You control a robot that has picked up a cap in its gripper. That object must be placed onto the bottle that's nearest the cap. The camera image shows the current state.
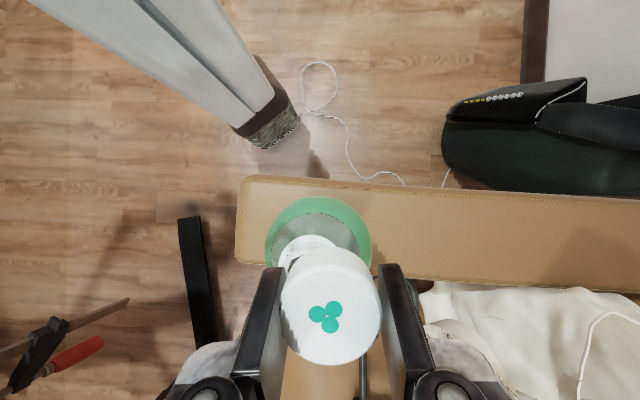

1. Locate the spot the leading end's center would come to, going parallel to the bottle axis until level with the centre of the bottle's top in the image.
[330, 272]
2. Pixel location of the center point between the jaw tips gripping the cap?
[330, 290]
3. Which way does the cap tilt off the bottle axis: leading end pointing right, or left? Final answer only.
Left
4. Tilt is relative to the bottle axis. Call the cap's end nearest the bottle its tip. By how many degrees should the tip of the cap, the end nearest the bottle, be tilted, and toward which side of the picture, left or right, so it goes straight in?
2° to the right
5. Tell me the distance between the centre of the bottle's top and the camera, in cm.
12.4 cm
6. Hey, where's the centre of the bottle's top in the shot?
[306, 279]
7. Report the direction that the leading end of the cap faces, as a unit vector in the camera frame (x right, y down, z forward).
[0.03, -0.12, 0.99]
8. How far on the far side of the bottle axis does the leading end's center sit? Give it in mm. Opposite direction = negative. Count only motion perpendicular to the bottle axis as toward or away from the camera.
-5.1
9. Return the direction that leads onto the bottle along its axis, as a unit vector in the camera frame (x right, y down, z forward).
[0.05, -0.02, 1.00]
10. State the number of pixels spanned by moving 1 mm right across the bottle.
2.4
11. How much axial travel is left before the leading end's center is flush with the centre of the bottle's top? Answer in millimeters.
21.1 mm
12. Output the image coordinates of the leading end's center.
[329, 289]
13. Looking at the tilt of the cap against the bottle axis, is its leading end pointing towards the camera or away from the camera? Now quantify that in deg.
5 degrees towards
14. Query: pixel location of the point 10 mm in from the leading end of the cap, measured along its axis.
[329, 303]
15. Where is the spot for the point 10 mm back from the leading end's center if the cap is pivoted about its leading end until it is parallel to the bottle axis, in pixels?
[329, 299]
